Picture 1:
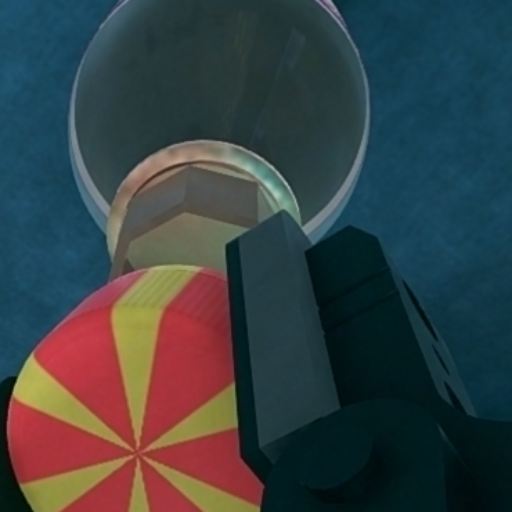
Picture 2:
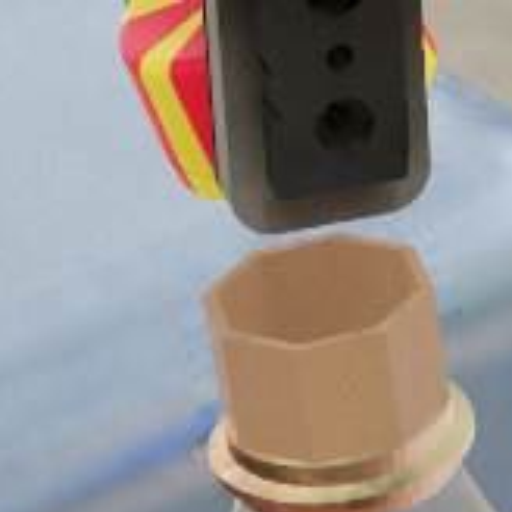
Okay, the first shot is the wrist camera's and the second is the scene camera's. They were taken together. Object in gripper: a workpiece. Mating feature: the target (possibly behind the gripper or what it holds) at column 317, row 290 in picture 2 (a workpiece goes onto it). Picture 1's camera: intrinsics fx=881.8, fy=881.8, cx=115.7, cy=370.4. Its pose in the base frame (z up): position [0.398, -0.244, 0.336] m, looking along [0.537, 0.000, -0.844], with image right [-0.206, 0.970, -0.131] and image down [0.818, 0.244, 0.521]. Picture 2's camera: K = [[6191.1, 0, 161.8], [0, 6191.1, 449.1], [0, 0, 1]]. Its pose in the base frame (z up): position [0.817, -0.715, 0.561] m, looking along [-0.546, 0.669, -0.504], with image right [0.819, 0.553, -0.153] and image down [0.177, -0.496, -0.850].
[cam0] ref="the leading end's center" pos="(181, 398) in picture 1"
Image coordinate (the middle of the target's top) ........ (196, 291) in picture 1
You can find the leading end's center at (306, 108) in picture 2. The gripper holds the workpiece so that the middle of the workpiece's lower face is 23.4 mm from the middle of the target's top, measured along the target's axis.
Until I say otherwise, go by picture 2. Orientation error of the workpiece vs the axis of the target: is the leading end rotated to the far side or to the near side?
far side
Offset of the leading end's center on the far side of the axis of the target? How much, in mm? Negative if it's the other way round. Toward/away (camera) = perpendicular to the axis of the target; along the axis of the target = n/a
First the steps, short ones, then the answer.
Picture 2: leading end at (306, 108), target at (317, 290)
Picture 1: leading end at (181, 398), target at (196, 291)
Let g be the gap along the axis, d the offset away from picture 2's camera, and s the offset to the right in picture 2
s ≈ 2.0 mm
In picture 2 it looks 19.8 mm out along the axis: 0.87 g + 0.49 d = 19.8
In picture 1 it looks -0.3 mm across the axis (right is positive): 0.88 d + 0.48 s = -0.3
Solving: g = 23.6 mm, d = -1.4 mm
So: -1.4
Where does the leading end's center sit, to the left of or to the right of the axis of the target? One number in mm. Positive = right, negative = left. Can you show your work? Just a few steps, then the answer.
Leading end at (306, 108), target at (317, 290)
Gap along the axis ≈ 23.4 mm
Pushed straight on, it lands at (336, 293)
Its miss has a component of 17.7 px right
Scale that way ≈ 9.0 px/mm
Offset = 17.7 / 9.0 = 2.0 mm
So: 2.0
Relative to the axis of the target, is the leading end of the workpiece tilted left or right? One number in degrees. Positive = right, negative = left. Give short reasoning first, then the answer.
Leading end at (306, 108)
10 mm back along its center line: (266, 38)
If it were straight, that would be at (293, 27)
The difference has a component of 27.8 px left
At about 9.24 px/mm, that's 27.8 / 9.24 = 3.0 mm
Its tail end leans asin(3.0 / 10) = 17° that way, so its leading end points right
So: 17
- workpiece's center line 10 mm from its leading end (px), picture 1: (159, 426)
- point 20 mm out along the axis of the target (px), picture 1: (187, 366)
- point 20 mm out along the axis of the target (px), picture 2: (292, 133)
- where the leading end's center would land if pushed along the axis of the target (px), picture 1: (192, 306)
